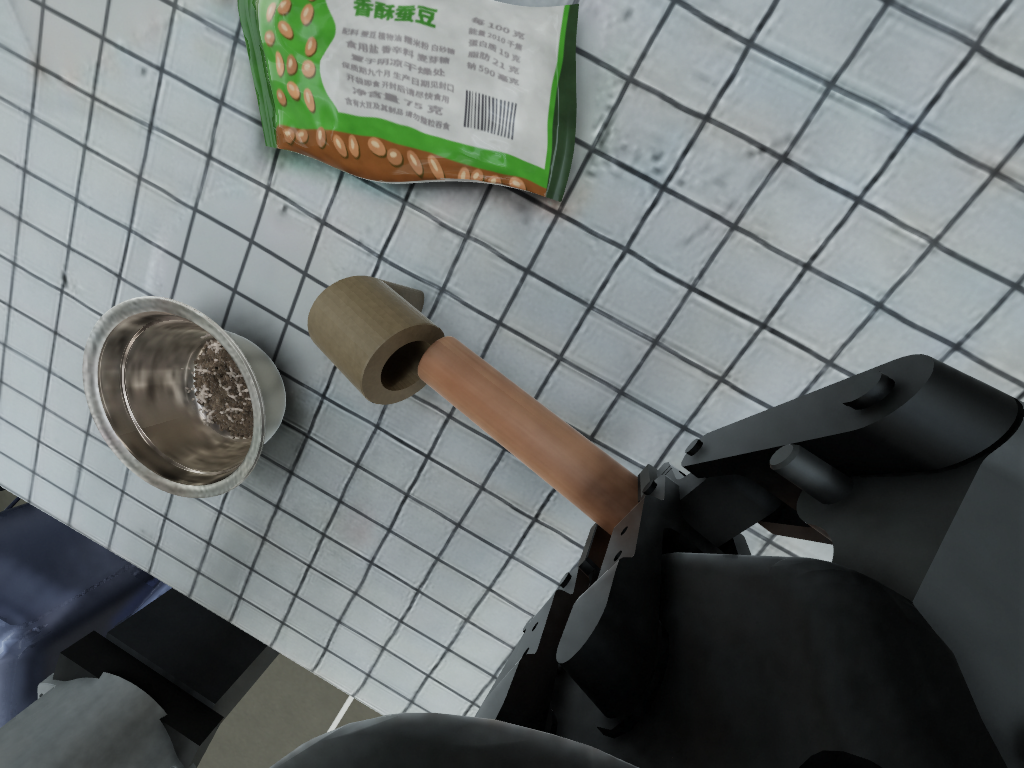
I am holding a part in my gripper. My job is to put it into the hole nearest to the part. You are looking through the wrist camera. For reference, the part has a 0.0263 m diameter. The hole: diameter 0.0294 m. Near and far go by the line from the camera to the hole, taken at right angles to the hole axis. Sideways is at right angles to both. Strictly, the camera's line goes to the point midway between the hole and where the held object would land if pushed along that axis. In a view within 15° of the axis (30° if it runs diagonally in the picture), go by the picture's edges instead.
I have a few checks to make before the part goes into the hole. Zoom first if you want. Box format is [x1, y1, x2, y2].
[360, 280, 640, 560]
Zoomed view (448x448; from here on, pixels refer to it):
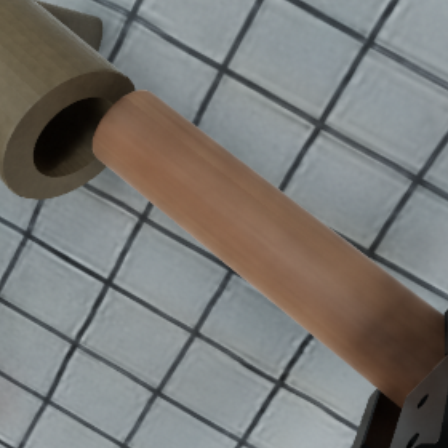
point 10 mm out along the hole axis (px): (98, 158)
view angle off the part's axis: 64.6°
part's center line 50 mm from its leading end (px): (246, 221)
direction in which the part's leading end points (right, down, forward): [-0.78, -0.60, 0.19]
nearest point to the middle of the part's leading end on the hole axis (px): (86, 146)
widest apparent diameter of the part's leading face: 84 px
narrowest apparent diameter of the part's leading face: 37 px
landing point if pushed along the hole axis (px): (112, 114)
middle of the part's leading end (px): (121, 122)
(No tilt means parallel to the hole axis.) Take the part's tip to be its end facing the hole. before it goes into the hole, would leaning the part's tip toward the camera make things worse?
yes
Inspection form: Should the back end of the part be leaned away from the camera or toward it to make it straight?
The back end should be leaned 7.6° toward the camera.
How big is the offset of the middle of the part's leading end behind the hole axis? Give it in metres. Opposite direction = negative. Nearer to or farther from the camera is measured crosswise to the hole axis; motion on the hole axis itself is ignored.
0.004
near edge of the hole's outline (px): (52, 118)
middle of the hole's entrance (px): (77, 138)
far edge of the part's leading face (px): (132, 135)
